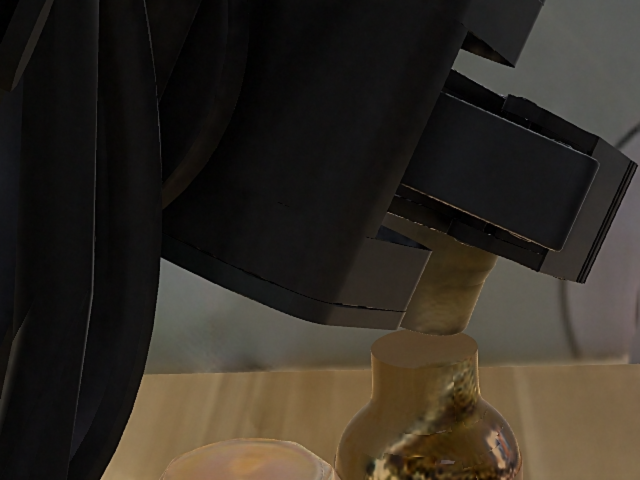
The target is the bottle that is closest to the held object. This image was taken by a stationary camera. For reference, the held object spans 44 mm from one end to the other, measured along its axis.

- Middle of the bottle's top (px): (424, 347)
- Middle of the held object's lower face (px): (412, 308)
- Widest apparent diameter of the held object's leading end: 114 px
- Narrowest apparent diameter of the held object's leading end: 43 px
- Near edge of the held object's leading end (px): (412, 332)
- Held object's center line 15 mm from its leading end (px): (431, 250)
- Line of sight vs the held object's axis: 68°
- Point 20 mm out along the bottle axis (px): (421, 267)
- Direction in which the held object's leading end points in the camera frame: [-0.27, 0.89, 0.36]
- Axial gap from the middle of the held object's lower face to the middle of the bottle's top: 10 mm
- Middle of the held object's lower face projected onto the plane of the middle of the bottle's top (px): (413, 349)
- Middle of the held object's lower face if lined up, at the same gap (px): (422, 306)

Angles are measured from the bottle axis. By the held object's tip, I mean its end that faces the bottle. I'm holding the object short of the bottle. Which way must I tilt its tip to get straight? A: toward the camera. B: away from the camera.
A

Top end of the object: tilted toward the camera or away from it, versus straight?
Toward

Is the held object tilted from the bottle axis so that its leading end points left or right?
Left

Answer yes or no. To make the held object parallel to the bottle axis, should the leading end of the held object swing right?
Yes

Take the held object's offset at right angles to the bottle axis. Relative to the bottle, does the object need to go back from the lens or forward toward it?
Back from the lens, 1 mm.

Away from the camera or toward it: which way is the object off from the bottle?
toward
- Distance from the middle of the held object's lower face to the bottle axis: 3 mm
